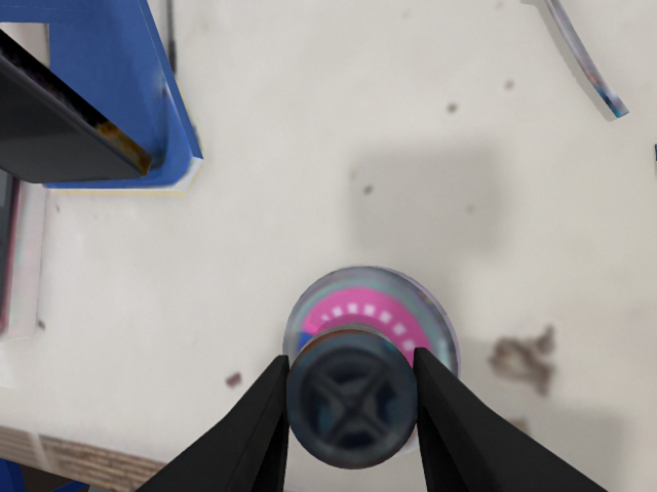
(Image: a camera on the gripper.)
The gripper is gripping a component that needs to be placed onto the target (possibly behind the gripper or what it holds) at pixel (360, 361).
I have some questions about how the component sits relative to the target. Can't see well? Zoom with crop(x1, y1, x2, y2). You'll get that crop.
crop(170, 162, 500, 492)
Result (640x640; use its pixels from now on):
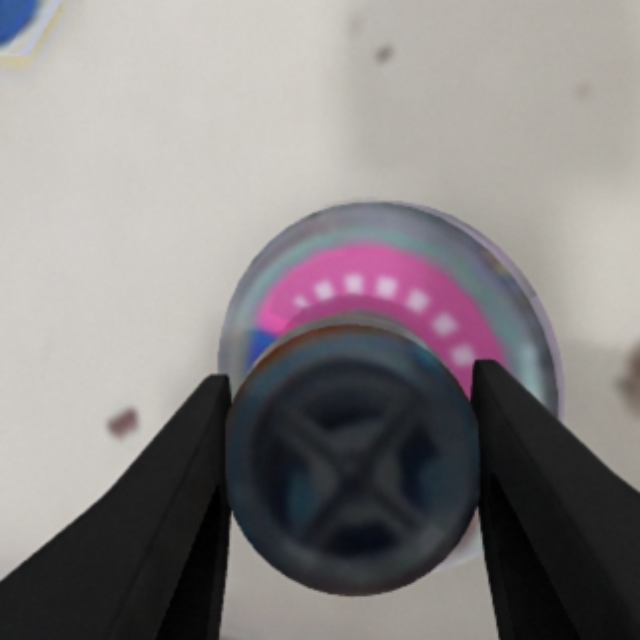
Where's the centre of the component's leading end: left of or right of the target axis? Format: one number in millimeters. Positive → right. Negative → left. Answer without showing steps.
+0.3
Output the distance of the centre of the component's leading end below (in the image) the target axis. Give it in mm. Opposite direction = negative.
+5.6
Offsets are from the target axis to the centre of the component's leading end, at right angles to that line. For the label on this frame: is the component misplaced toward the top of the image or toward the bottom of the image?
Bottom
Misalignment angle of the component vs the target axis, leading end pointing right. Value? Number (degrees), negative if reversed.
-24
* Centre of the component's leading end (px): (350, 439)
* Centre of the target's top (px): (368, 387)
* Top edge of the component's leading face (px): (350, 314)
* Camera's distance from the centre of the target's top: 12.9 cm
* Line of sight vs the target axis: 26 deg
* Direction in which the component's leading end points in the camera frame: [0.04, 0.04, 1.00]
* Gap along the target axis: 8.1 mm
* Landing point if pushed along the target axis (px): (370, 423)
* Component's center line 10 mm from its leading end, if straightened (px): (322, 461)
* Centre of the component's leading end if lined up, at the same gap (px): (348, 400)
